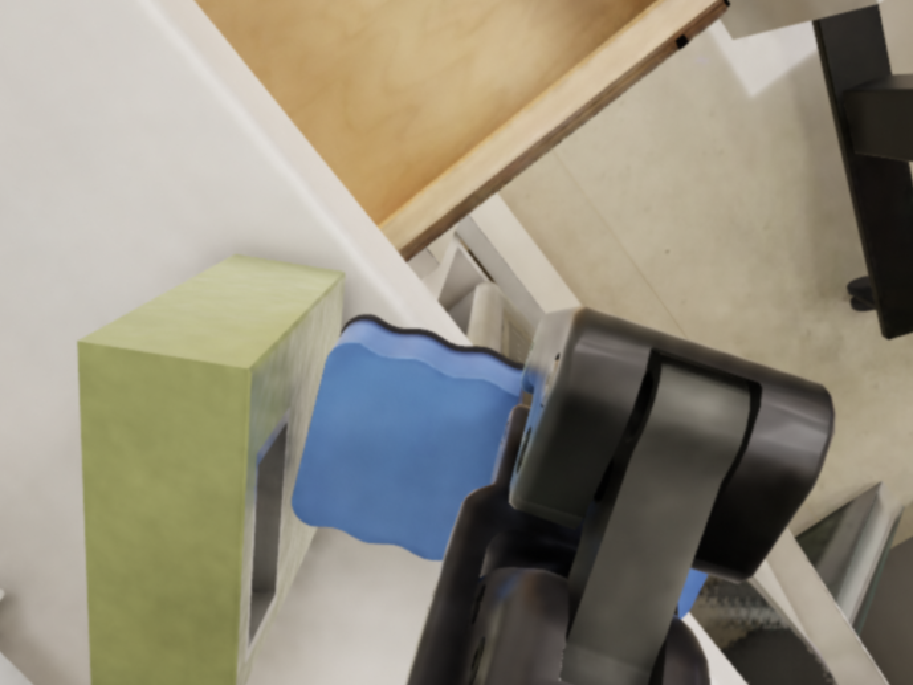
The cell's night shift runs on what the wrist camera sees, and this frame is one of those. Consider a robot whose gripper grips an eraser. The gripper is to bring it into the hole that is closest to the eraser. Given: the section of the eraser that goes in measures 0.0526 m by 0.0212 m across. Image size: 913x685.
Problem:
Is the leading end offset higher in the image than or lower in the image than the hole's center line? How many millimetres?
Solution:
higher, 32 mm
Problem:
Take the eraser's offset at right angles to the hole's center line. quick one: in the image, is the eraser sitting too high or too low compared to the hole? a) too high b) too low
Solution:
a
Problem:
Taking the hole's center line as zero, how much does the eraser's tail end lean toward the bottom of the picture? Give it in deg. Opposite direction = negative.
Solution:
6
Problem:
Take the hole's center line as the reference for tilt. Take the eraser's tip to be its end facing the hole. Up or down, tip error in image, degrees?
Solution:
Up 6°
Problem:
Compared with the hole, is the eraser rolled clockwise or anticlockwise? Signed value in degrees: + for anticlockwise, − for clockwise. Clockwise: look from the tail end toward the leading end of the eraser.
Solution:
0
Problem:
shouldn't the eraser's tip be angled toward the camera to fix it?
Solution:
no
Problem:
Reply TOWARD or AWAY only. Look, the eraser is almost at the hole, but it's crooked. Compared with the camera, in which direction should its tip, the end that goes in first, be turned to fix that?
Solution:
AWAY
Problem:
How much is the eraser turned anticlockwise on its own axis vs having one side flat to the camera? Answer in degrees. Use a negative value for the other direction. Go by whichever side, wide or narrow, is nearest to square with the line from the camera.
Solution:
27
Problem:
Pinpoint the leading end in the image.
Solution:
[315, 413]
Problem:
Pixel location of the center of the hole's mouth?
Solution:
[267, 535]
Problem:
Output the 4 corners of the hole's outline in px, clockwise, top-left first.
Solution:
[287, 421], [275, 594], [247, 651], [258, 462]
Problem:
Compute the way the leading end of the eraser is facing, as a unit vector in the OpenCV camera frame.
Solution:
[-0.96, -0.28, -0.05]
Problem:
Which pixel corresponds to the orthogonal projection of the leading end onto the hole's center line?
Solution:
[292, 539]
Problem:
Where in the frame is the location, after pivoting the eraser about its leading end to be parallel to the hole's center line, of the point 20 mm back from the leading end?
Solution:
[393, 425]
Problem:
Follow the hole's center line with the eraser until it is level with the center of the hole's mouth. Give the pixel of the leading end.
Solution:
[291, 409]
